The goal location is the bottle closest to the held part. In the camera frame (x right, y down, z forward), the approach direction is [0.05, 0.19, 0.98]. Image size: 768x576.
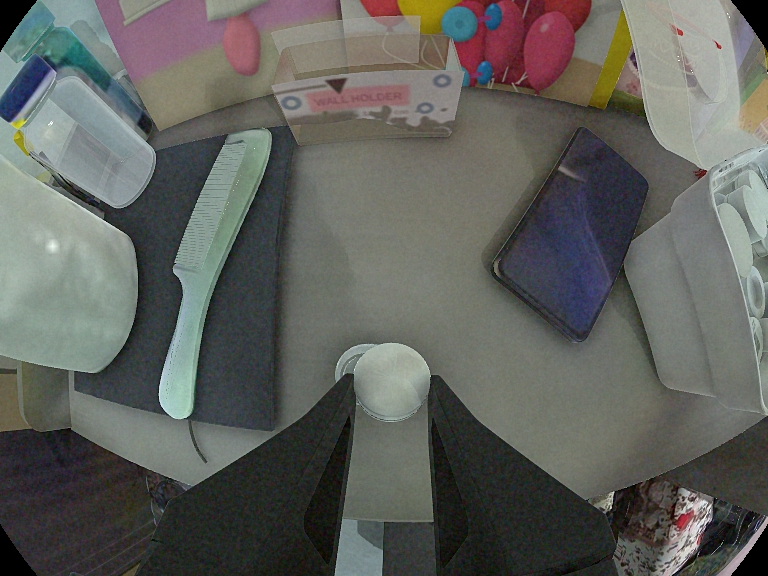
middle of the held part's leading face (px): [390, 386]
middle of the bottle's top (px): [364, 377]
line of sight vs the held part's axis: 13.3°
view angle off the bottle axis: 8.6°

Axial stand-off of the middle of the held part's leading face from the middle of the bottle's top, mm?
Hard to tell when looking along the axis: about 8 to 22 mm. A side view would help.
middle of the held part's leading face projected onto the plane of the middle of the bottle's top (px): [391, 381]
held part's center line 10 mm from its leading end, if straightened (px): [390, 389]

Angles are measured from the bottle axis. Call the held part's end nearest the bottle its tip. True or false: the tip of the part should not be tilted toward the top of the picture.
False

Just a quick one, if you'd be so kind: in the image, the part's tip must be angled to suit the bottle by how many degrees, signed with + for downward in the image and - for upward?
-20.6°

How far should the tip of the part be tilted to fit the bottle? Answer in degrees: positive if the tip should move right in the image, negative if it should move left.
+3.0°

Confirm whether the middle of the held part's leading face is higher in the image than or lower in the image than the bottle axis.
lower

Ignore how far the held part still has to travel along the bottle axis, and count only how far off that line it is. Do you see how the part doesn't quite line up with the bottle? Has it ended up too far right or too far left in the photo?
It's ended up too far right.
